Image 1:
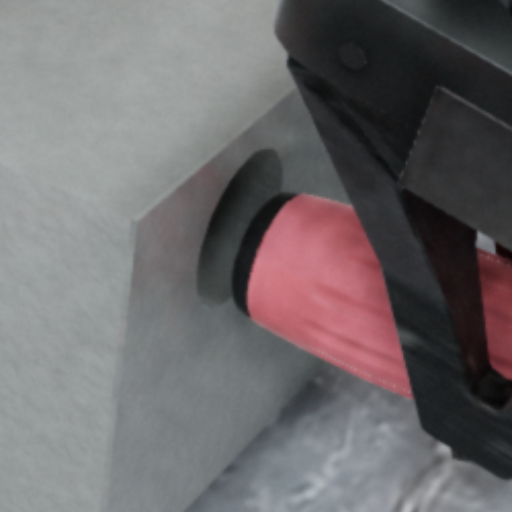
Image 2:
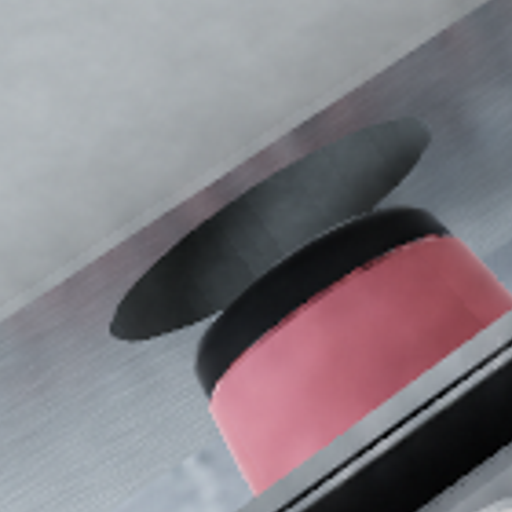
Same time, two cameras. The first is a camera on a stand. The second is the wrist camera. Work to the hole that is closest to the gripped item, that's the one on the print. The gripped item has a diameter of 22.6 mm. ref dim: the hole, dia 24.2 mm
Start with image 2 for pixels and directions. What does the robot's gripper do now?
Shift the gripped item 2 mm toward the camera. Then slide it straight in.
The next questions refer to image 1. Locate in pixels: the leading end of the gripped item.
(253, 247)
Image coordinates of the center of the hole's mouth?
(240, 228)
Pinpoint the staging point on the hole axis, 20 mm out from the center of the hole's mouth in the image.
(365, 280)
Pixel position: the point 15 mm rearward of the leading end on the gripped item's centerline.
(347, 284)
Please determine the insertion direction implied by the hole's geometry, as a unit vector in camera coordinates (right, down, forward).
[-0.85, -0.35, 0.39]
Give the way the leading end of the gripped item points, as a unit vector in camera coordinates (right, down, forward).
[-0.86, -0.34, 0.39]
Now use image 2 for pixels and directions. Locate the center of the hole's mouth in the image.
(274, 231)
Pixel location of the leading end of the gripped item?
(297, 269)
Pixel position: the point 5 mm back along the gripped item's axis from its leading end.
(341, 331)
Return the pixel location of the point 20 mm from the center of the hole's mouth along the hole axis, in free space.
(451, 485)
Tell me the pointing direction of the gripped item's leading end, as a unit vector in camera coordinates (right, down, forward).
[-0.59, -0.80, 0.12]
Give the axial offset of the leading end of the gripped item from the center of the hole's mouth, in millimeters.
2
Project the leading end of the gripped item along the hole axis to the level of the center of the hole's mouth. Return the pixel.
(276, 239)
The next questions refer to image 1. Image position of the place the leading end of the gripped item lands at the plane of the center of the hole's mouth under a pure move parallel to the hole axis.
(238, 240)
